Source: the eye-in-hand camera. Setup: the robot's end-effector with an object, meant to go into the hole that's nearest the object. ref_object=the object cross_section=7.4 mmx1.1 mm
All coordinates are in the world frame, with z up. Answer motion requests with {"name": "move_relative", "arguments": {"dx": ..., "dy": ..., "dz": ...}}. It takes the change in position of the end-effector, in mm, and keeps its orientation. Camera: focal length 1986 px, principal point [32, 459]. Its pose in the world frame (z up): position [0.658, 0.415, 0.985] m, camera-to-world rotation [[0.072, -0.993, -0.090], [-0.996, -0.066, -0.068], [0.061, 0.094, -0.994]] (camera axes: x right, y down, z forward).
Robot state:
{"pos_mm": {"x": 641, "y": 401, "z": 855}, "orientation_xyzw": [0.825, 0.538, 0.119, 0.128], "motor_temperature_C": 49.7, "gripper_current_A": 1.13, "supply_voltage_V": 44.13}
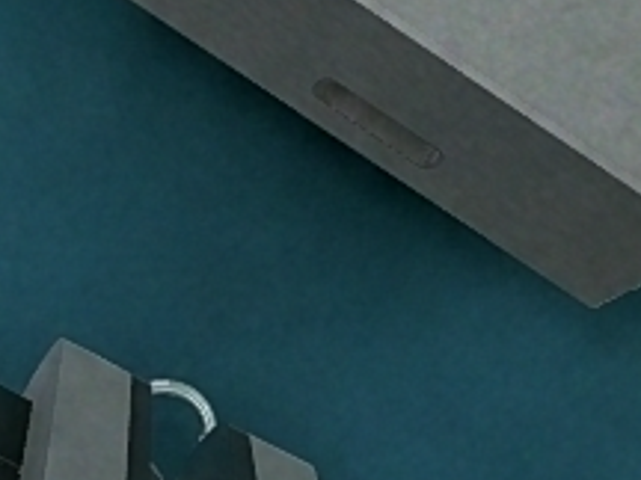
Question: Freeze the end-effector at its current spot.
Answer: {"name": "move_relative", "arguments": {"dx": 0, "dy": 0, "dz": 0}}
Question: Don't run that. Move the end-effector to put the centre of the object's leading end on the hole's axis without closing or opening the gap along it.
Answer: {"name": "move_relative", "arguments": {"dx": -1, "dy": -2, "dz": 0}}
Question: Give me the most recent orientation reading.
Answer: [0.825, 0.538, 0.119, 0.128]
